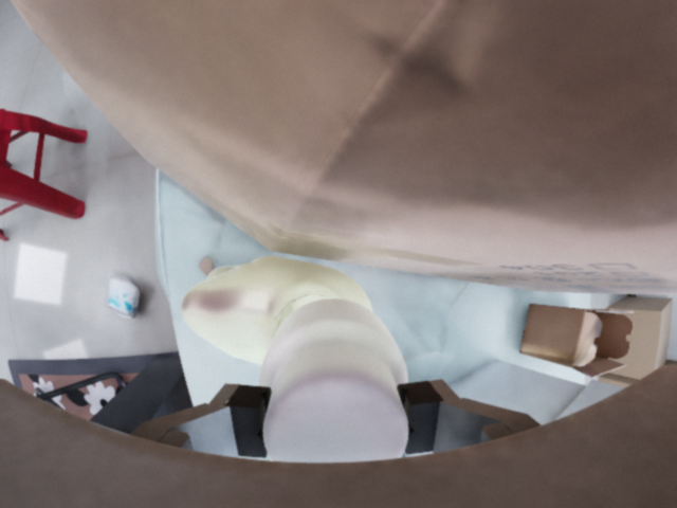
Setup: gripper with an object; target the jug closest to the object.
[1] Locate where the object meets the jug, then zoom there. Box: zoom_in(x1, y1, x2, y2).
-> zoom_in(210, 180, 470, 440)
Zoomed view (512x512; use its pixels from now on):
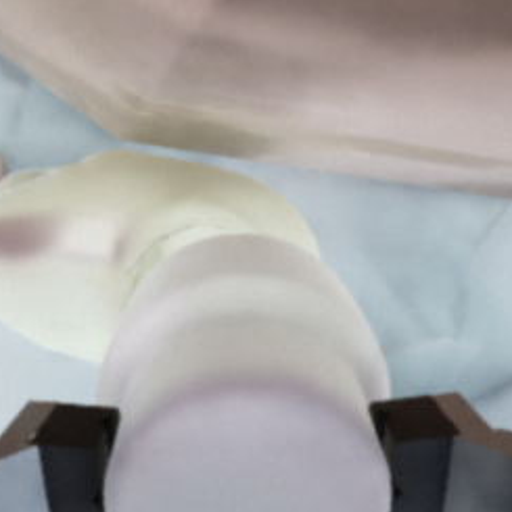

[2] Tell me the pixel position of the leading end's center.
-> [241, 349]

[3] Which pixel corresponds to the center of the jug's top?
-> [206, 308]

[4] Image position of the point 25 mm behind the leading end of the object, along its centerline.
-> [243, 392]

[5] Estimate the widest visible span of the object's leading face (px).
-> 239 px

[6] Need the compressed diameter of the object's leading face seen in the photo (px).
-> 217 px

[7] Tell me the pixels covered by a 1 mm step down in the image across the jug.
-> 3.2

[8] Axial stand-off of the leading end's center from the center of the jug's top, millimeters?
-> 40 mm

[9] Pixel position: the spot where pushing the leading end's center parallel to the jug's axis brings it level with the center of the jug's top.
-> [208, 311]

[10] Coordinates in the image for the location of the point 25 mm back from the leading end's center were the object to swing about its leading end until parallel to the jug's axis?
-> [272, 385]

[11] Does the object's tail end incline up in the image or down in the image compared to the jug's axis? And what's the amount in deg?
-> Down, 3°

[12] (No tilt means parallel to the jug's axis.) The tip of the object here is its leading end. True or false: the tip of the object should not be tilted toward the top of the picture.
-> True

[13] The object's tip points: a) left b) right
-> b

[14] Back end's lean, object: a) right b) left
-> b
